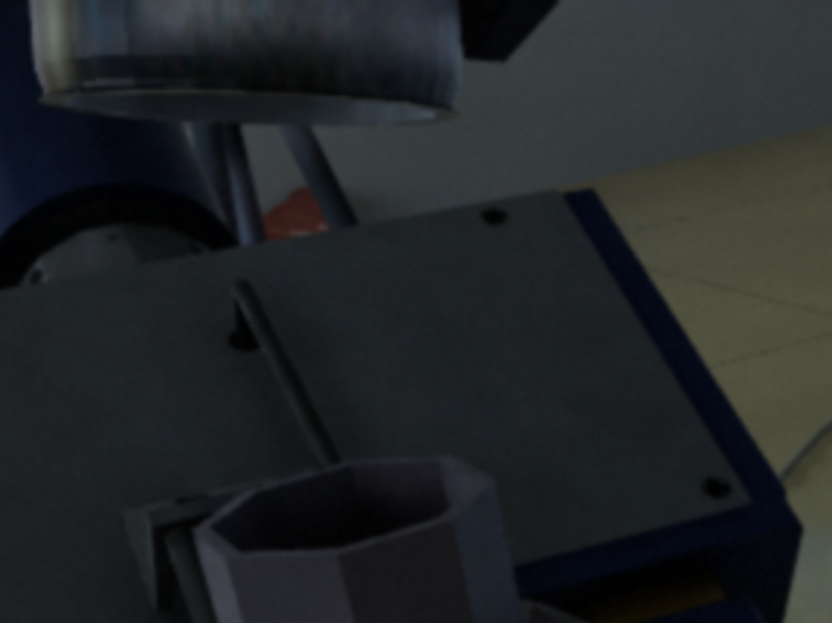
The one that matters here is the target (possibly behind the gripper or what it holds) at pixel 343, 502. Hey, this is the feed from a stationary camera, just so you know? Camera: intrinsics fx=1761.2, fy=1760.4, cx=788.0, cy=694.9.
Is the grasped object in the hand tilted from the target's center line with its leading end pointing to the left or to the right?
left
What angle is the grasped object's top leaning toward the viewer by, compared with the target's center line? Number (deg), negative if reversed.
-10
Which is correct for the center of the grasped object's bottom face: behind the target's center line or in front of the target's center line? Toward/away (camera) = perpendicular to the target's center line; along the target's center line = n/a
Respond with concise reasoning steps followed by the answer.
Leading end at x=256, y=110, target at x=343, y=502
Gap along the axis ≈ 33.8 mm
Pushed straight on, it lands at x=347, y=511
Its miss has a component of 9.1 px toward the viewer
Scale that way ≈ 3.42 px/mm
Offset = 9.1 / 3.42 = 2.7 mm
Answer: in front
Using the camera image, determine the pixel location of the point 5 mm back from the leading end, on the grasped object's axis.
x=252, y=43
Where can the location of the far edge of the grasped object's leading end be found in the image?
x=253, y=124
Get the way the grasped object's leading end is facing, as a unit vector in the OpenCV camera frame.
[-0.01, 0.97, 0.24]
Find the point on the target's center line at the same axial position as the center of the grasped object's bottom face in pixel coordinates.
x=253, y=107
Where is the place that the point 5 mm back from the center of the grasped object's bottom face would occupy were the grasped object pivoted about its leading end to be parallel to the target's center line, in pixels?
x=240, y=43
